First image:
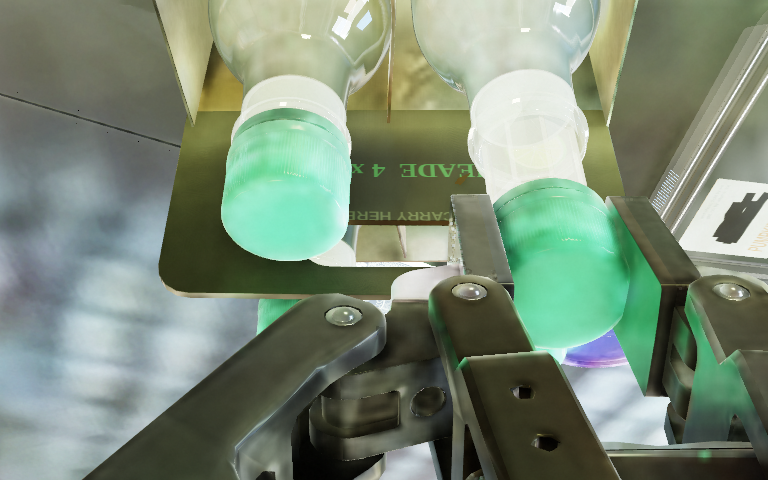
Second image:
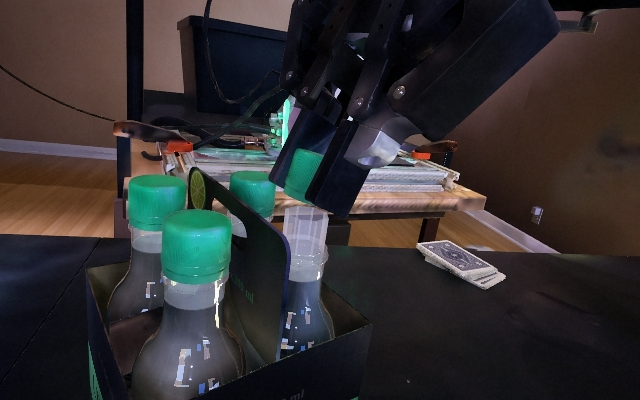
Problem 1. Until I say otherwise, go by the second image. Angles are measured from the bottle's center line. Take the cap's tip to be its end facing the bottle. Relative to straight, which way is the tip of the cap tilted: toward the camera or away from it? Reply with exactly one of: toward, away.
toward
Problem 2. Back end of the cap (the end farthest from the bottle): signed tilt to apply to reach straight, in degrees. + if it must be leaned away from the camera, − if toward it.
-8°
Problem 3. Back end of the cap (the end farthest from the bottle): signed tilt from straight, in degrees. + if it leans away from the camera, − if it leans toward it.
8°
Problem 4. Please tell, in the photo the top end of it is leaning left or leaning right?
right
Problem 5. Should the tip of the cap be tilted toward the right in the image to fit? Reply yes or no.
yes
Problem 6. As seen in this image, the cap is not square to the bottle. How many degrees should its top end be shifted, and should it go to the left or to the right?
10 degrees, to the left
